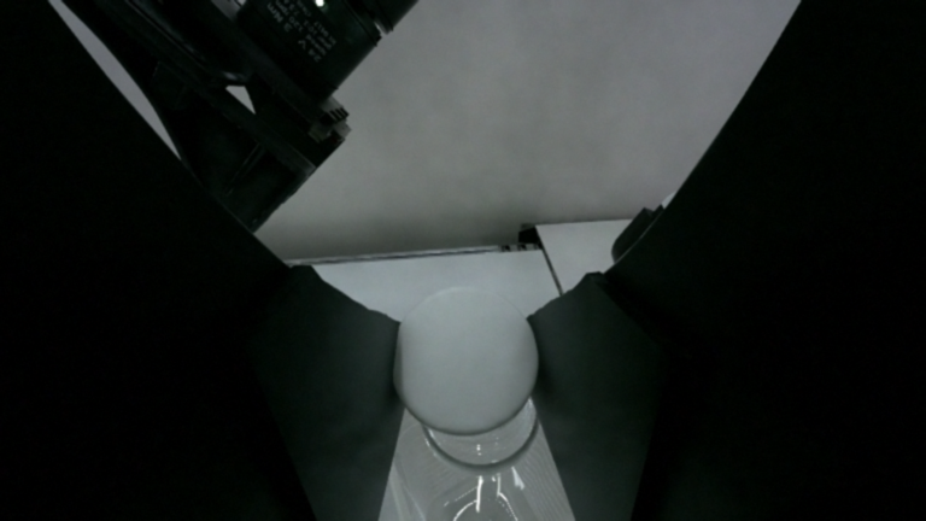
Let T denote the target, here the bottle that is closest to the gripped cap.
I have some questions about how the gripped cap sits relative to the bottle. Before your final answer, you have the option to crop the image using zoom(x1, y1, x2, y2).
zoom(330, 240, 570, 480)
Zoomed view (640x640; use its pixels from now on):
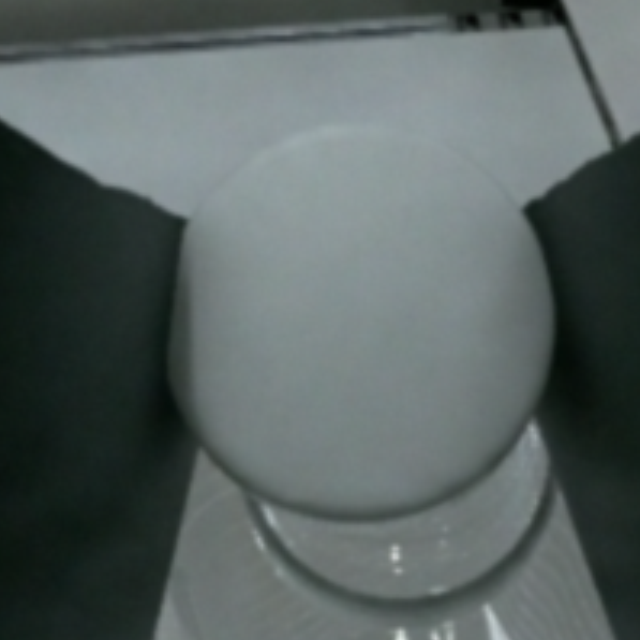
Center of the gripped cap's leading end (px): (358, 327)
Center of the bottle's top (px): (393, 377)
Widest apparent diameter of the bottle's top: 300 px
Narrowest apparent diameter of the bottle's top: 282 px
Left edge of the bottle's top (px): (245, 389)
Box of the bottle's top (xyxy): [245, 257, 545, 540]
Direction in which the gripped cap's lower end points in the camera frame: [0.02, 0.55, 0.83]
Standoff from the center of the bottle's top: 10.7 mm
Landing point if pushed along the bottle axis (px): (364, 379)
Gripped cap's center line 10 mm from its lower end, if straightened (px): (353, 270)
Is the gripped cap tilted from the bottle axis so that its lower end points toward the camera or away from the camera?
Away
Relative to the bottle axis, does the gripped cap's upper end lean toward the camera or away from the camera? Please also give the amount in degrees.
18.4 degrees toward
